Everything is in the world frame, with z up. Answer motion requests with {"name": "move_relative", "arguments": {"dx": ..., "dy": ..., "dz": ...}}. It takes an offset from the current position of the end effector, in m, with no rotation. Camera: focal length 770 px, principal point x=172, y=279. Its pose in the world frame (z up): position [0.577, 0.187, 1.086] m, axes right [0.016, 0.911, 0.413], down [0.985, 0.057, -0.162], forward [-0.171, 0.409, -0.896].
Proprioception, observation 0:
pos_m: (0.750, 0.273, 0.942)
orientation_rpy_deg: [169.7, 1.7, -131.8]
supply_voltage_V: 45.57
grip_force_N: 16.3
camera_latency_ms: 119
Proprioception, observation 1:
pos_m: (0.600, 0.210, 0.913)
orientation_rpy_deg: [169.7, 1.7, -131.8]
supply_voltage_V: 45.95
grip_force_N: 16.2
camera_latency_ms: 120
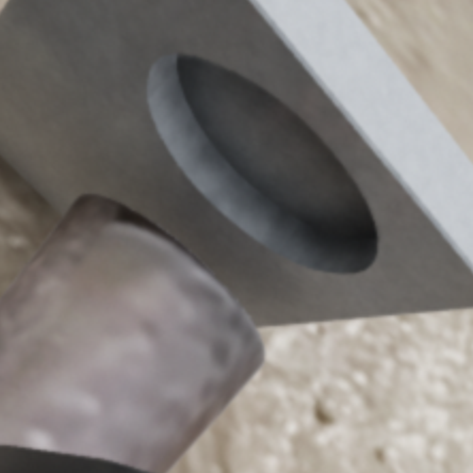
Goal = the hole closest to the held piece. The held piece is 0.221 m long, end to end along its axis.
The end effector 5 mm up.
{"name": "move_relative", "arguments": {"dx": 0.000, "dy": 0.000, "dz": 0.005}}
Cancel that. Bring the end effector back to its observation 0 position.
{"name": "move_relative", "arguments": {"dx": 0.150, "dy": 0.063, "dz": 0.029}}
